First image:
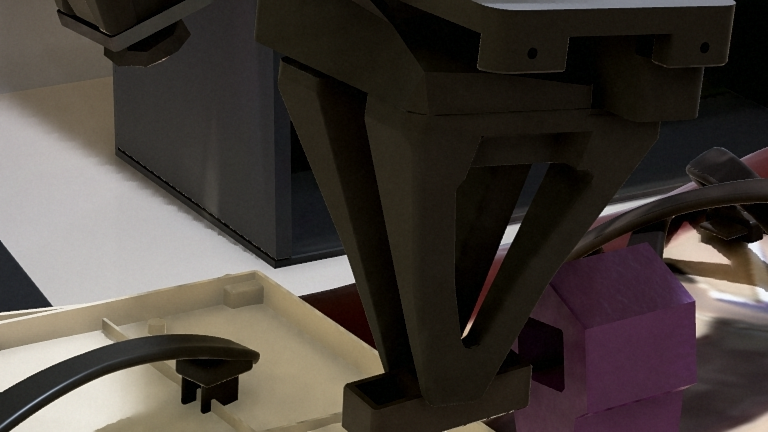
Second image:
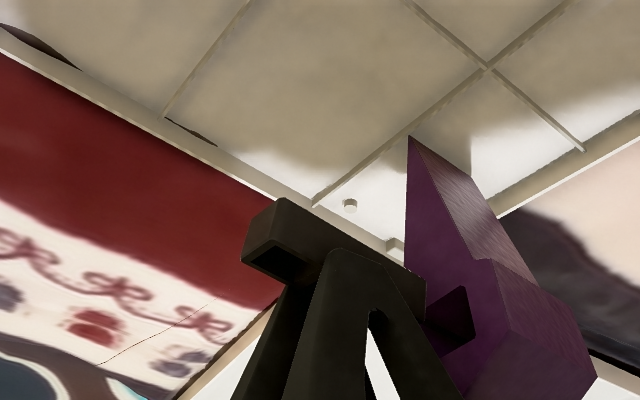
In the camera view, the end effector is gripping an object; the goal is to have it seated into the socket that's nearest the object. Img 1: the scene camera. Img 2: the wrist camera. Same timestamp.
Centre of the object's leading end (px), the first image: [515, 373]
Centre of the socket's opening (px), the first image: [540, 352]
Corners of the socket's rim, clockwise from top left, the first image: [516, 311], [563, 330], [564, 394], [518, 374]
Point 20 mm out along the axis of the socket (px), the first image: [471, 371]
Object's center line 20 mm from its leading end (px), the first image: [444, 394]
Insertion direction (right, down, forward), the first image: [0.83, -0.19, 0.52]
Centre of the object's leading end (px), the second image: [407, 308]
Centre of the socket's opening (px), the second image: [442, 325]
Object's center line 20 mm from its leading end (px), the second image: [345, 274]
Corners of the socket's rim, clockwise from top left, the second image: [413, 316], [464, 282], [476, 337], [420, 369]
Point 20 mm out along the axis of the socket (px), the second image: [381, 295]
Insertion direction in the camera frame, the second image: [0.79, 0.45, 0.41]
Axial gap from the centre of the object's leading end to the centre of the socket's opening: 9.1 mm
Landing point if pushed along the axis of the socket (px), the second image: [434, 321]
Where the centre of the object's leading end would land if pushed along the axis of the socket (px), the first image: [547, 365]
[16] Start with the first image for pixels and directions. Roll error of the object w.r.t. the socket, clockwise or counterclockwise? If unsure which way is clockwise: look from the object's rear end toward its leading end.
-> Clockwise
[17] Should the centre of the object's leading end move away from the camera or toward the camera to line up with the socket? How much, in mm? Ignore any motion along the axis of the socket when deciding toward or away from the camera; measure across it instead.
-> 1.2 mm away
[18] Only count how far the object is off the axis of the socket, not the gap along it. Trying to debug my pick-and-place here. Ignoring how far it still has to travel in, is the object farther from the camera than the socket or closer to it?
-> Closer
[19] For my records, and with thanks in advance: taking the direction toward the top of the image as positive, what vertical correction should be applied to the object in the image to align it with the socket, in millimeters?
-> +3.2 mm
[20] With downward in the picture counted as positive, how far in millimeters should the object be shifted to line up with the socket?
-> -3.2 mm
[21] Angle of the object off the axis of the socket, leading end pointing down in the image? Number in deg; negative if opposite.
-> -1.0
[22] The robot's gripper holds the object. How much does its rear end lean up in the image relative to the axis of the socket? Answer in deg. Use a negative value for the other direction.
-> -1.0
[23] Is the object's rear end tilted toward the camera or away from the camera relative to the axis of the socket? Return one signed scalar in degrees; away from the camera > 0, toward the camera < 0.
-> 1.4
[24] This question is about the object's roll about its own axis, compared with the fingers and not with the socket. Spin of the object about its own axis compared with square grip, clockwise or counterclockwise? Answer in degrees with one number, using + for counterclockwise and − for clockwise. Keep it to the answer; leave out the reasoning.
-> -8.1
